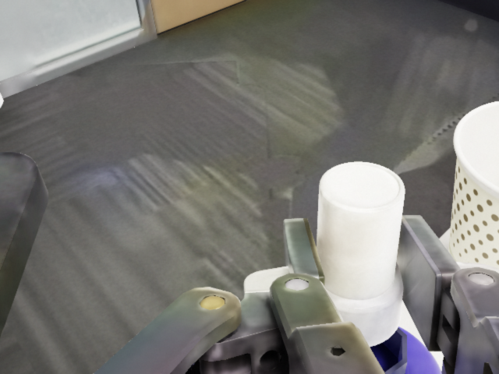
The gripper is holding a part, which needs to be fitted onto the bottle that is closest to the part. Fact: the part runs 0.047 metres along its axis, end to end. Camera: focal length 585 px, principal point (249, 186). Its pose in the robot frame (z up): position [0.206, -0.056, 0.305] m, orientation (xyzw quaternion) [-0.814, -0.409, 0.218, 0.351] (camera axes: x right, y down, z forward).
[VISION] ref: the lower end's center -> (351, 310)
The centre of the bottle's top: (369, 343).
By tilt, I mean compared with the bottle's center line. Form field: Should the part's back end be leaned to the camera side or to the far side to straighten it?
The back end should be leaned 5° to the camera side.
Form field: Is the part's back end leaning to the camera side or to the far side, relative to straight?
The back end leans 5° to the far side.
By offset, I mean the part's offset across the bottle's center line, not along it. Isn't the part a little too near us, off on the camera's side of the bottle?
No
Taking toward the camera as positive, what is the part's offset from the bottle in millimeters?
-7.9 mm
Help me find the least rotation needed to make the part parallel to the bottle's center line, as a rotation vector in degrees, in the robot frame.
[4, 3, 0]
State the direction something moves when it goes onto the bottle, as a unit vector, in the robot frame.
[0.00, 0.00, -1.00]
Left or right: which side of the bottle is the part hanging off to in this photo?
left
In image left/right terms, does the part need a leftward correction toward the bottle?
No
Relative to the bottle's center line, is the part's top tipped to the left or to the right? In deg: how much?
0 degrees
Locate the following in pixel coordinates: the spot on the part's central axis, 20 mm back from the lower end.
(355, 261)
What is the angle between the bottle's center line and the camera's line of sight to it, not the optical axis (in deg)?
34
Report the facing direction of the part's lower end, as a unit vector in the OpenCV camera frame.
[0.04, 0.80, 0.59]
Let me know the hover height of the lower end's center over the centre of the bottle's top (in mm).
4.3
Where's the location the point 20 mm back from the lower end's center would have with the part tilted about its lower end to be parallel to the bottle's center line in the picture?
(354, 266)
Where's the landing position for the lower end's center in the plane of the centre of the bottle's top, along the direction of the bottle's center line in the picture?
(350, 318)
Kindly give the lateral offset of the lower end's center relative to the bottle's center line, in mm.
10.0
